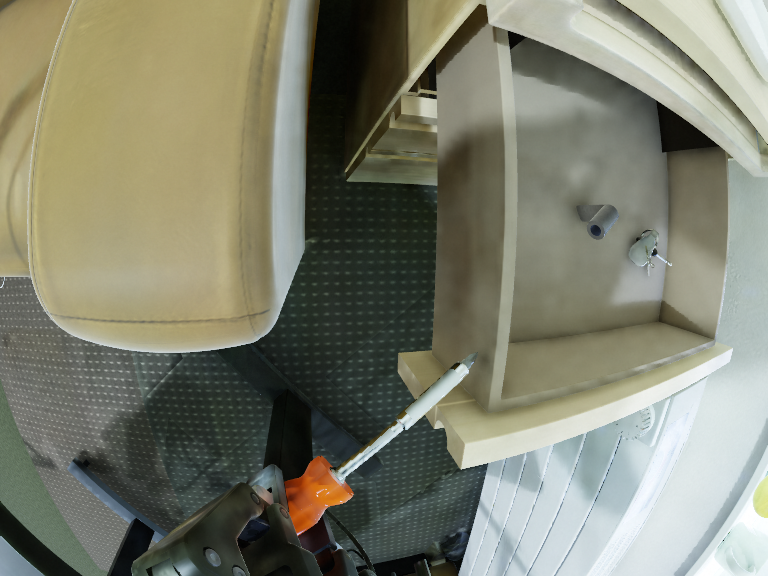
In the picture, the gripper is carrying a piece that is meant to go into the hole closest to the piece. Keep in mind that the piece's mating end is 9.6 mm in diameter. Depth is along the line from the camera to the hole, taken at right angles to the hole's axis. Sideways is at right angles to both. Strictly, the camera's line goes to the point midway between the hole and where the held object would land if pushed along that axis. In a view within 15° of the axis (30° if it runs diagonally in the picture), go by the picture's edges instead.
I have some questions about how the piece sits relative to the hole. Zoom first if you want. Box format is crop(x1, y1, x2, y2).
crop(450, 190, 700, 440)
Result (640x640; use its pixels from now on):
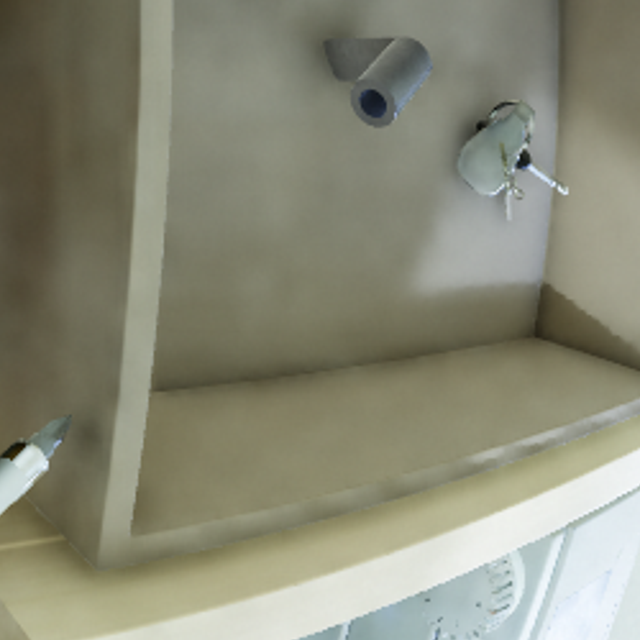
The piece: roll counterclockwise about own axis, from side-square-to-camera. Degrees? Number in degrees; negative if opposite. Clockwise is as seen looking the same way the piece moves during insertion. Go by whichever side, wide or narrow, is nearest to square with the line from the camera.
16
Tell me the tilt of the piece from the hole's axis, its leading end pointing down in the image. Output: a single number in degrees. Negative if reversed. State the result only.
-1
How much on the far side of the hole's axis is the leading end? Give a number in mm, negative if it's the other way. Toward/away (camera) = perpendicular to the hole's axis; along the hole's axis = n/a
2
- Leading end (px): (71, 416)
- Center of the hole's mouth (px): (372, 103)
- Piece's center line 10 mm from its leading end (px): (41, 445)
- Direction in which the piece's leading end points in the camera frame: [0.76, -0.57, 0.31]
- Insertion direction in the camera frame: [0.77, -0.55, 0.31]
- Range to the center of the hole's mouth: 29.0 cm
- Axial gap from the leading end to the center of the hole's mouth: 150 mm
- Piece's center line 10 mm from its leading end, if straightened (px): (41, 444)
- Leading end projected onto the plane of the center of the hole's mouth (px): (369, 107)
